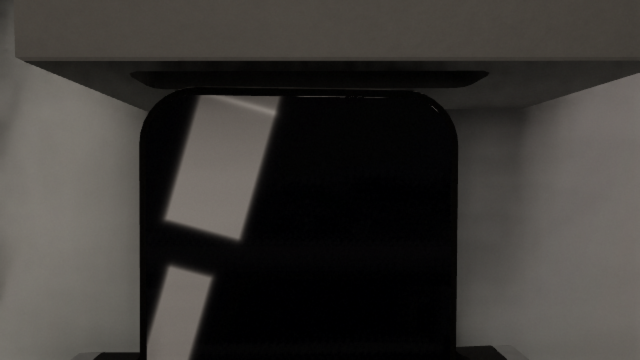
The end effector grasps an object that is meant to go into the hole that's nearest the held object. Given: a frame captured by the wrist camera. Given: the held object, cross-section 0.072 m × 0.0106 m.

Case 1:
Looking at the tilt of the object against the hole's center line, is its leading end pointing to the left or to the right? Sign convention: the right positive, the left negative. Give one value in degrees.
1
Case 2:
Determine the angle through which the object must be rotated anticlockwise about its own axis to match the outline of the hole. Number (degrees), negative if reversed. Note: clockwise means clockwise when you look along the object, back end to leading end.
0
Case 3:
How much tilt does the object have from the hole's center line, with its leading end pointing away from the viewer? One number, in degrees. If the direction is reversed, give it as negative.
0
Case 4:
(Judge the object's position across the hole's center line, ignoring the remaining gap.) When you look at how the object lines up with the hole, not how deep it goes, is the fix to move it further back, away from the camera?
No
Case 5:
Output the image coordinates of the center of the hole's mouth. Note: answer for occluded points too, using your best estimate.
(313, 80)
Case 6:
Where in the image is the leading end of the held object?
(302, 90)
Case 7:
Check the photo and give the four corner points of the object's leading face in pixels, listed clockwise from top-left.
(168, 82), (431, 87), (417, 96), (184, 93)
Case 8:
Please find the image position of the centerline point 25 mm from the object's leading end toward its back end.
(301, 197)
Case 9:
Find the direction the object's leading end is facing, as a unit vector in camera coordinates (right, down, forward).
[0.00, -1.00, -0.01]
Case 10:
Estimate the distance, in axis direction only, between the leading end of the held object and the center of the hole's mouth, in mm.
1.0
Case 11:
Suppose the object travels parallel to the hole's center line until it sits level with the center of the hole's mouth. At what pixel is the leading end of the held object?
(302, 86)
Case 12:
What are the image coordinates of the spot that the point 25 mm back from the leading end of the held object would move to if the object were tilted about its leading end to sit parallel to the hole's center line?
(304, 197)
